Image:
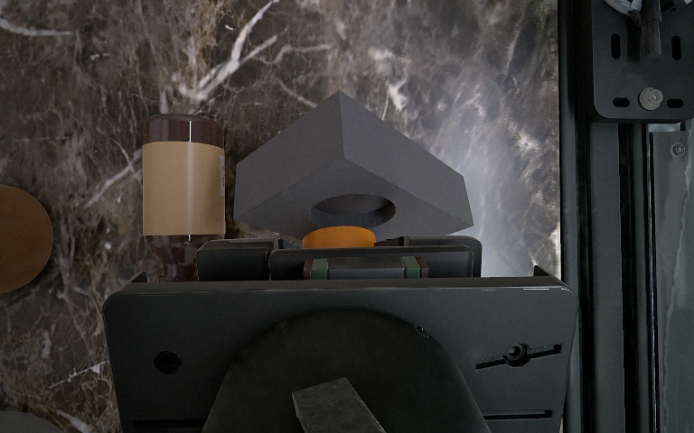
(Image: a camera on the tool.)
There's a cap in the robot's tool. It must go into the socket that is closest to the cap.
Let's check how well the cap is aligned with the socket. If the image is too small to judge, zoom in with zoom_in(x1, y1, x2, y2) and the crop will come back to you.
zoom_in(270, 150, 480, 360)
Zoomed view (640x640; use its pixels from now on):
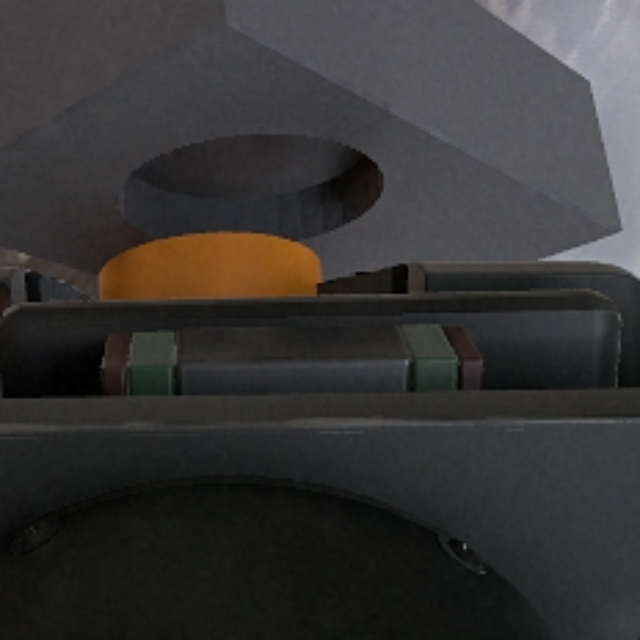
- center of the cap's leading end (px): (209, 275)
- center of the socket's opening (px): (250, 196)
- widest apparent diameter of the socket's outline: 267 px
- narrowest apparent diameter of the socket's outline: 113 px
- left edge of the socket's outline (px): (117, 206)
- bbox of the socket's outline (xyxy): [118, 134, 384, 248]
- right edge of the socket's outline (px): (384, 187)
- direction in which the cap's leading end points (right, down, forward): [-0.07, -0.91, 0.40]
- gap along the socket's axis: 5 mm
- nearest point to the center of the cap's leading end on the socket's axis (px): (253, 229)
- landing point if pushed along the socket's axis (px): (207, 244)
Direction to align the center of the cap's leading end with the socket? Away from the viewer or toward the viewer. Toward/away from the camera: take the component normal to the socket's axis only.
toward
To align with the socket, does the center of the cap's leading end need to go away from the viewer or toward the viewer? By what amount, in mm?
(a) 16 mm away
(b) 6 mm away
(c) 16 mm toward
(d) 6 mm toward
c
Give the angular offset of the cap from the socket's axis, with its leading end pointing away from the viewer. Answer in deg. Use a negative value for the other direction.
-1
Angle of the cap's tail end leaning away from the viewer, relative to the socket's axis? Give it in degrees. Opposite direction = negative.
1
